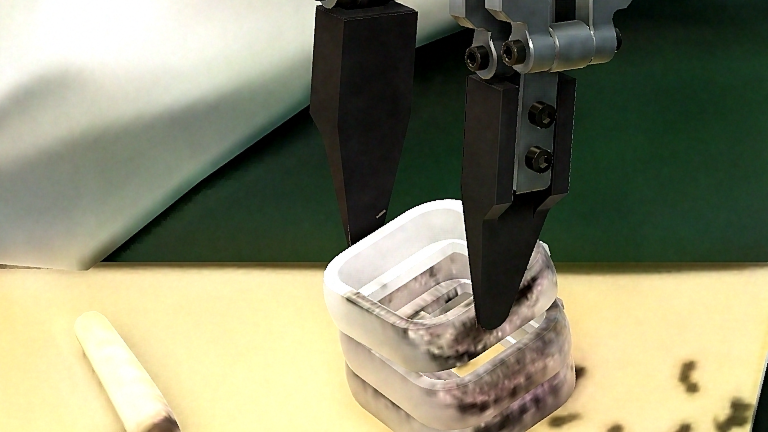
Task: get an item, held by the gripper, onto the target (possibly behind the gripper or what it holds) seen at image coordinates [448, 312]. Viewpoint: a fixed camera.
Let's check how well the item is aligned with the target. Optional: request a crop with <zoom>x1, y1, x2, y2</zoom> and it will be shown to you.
<zoom>300, 70, 660, 430</zoom>
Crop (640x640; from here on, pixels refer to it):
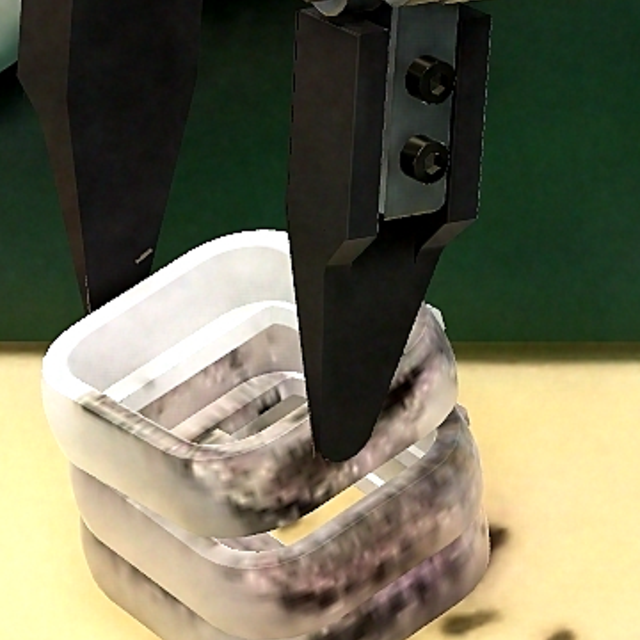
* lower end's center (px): (257, 413)
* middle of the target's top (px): (264, 431)
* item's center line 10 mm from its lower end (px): (236, 351)
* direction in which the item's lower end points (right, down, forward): [0.28, 0.82, 0.50]
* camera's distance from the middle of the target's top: 65.7 cm
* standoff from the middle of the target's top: 3.9 mm
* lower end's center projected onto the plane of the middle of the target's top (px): (262, 436)
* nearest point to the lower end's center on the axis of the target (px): (258, 409)

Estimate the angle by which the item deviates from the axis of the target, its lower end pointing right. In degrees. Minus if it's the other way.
4

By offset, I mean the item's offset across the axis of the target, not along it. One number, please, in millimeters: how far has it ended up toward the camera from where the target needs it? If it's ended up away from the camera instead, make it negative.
+0.8 mm

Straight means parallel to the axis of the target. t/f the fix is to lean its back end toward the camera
true

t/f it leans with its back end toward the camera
false
